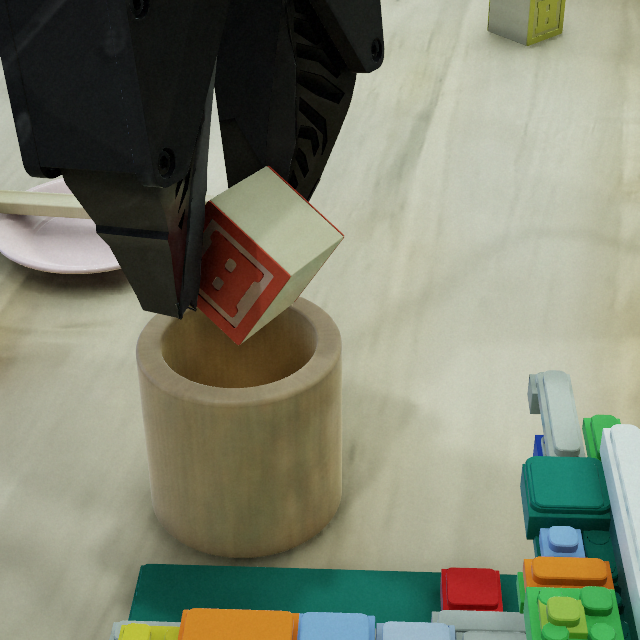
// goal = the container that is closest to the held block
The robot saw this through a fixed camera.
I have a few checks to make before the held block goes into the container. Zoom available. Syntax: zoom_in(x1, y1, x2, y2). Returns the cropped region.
zoom_in(50, 110, 400, 460)
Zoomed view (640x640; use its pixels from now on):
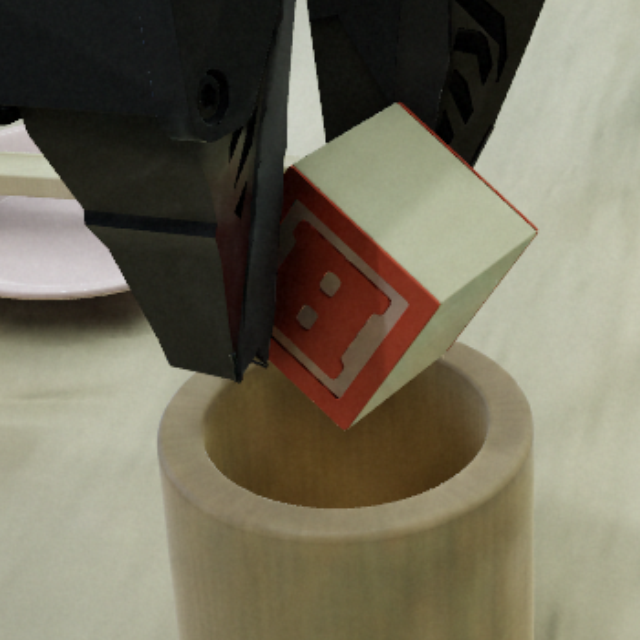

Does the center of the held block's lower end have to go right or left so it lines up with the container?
Right

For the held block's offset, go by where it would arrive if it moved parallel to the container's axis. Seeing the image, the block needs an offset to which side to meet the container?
The right

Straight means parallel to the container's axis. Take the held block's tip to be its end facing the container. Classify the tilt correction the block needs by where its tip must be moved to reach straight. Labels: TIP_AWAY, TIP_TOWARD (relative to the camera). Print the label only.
TIP_TOWARD

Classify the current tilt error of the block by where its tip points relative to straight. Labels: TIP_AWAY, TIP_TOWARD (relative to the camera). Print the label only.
TIP_AWAY

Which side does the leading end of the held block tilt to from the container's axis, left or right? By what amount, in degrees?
Left, 29.1 degrees

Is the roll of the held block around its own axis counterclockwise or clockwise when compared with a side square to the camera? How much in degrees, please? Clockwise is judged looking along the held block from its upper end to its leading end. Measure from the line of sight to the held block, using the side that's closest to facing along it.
Clockwise, 12.4 degrees
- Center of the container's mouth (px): (345, 420)
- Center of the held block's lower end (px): (328, 326)
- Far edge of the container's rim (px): (340, 342)
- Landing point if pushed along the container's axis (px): (333, 416)
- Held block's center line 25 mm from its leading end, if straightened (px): (319, 180)
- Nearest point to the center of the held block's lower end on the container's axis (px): (340, 329)
